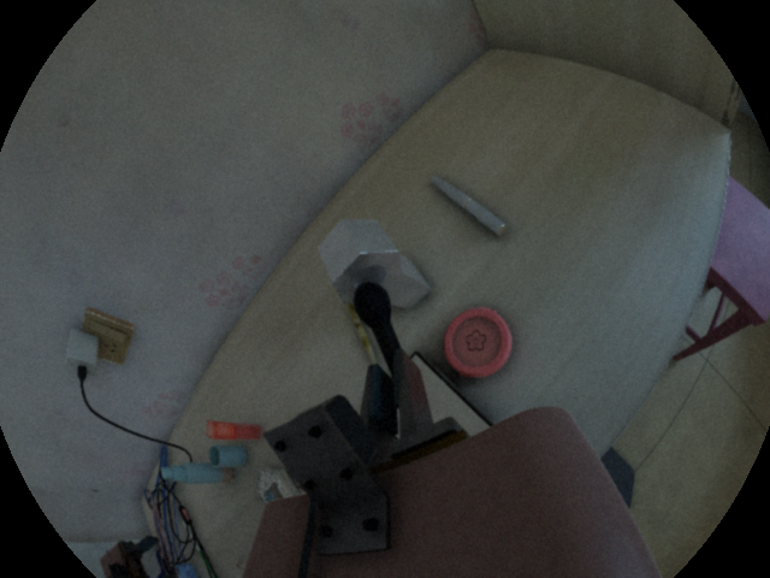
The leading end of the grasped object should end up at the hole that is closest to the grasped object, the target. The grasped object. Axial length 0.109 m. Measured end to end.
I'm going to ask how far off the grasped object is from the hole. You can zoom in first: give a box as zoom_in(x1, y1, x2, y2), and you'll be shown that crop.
zoom_in(300, 230, 450, 380)
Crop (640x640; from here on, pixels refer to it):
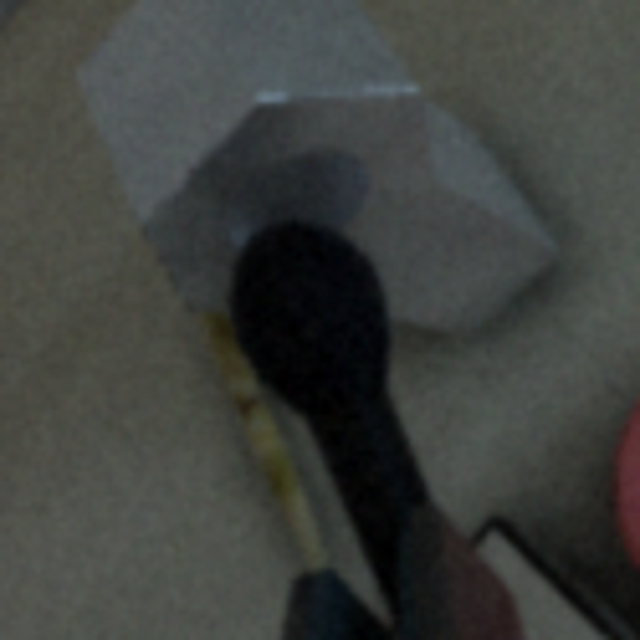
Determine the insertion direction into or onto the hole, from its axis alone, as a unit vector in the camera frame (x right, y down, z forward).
[-0.42, -0.72, 0.56]
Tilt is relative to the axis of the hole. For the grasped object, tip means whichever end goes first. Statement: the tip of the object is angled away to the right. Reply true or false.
true
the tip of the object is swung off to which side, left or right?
right
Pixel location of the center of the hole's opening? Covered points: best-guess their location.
(301, 207)
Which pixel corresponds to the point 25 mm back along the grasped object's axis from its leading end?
(322, 347)
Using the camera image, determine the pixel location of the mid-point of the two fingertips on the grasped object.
(403, 592)
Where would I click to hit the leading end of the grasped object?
(276, 234)
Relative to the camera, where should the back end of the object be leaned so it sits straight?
Toward the camera
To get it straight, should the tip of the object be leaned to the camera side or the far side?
Lean it 2° to the far side.
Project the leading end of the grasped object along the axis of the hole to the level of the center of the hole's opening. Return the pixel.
(270, 223)
